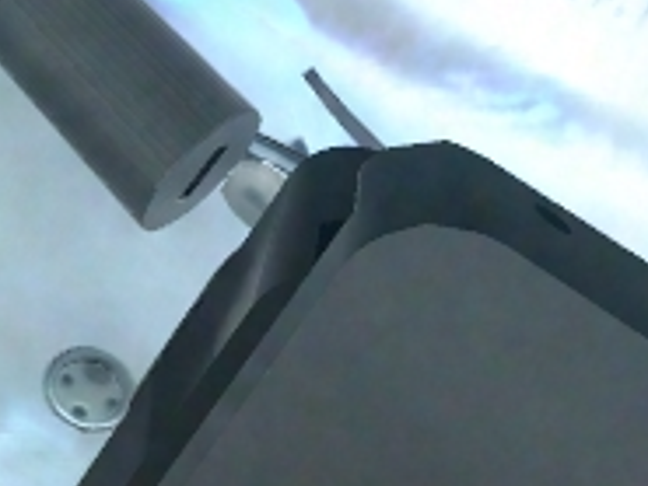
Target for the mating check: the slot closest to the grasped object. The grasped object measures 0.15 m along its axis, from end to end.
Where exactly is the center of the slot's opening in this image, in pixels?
(203, 172)

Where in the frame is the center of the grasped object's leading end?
(232, 172)

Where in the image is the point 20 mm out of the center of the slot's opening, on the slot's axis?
(284, 257)

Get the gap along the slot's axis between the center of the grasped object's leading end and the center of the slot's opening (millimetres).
4

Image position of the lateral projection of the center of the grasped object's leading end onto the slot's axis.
(218, 187)

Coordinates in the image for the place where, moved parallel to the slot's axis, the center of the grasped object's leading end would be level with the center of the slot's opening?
(217, 157)

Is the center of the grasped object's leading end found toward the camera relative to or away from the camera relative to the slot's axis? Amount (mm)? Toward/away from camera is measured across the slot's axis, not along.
Can't tell exactly from this view: probably between 5 mm toward and 5 mm away. I'd look again from closer, or from another side.

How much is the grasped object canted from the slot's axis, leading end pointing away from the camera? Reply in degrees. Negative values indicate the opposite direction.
-4.3
